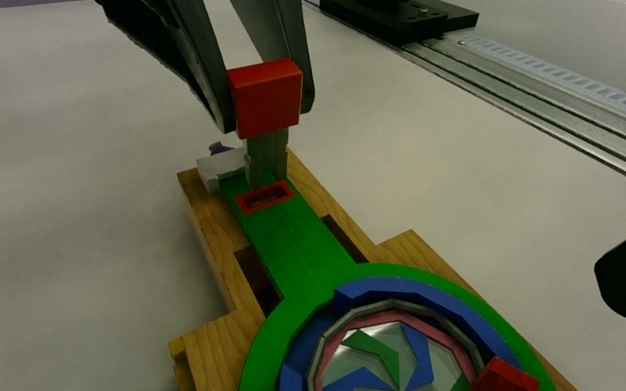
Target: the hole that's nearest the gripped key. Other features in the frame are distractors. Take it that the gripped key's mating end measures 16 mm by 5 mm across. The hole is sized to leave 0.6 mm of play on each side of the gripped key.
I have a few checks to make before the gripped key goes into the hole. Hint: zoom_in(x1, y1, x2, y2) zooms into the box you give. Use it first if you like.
zoom_in(170, 30, 380, 240)
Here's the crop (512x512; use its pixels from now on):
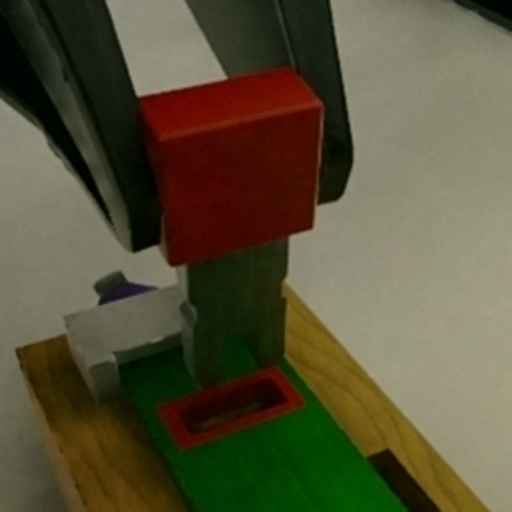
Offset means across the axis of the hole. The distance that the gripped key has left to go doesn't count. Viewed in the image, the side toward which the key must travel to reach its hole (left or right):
Left
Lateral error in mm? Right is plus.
1 mm
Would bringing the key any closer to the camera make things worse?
No
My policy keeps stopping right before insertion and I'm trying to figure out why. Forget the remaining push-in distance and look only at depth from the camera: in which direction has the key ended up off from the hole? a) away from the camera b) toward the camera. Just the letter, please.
a
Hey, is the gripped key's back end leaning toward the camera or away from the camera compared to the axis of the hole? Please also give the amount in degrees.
9.8 degrees toward
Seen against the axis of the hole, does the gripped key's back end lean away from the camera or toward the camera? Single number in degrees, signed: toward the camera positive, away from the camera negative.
9.8
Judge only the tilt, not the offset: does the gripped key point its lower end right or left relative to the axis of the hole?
Left
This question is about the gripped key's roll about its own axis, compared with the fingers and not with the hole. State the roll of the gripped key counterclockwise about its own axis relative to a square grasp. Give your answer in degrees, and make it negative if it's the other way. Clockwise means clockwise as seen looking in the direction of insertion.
0.1
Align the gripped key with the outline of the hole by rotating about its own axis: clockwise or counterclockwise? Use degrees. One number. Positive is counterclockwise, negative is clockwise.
1.6
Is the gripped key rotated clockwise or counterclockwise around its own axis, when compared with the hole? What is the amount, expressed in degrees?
1.6 degrees clockwise
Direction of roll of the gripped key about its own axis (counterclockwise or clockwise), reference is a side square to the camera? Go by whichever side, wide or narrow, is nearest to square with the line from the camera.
Counterclockwise
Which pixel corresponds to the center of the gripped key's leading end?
(235, 373)
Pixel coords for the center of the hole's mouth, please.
(231, 405)
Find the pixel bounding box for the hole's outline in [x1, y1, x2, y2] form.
[175, 378, 286, 434]
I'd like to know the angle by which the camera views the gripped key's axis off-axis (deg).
40.0
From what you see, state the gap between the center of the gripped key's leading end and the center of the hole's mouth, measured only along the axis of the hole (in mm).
5
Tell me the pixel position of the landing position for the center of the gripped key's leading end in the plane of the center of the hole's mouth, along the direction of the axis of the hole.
(237, 394)
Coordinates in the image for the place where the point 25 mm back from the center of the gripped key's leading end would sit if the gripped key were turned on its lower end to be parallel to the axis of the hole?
(223, 246)
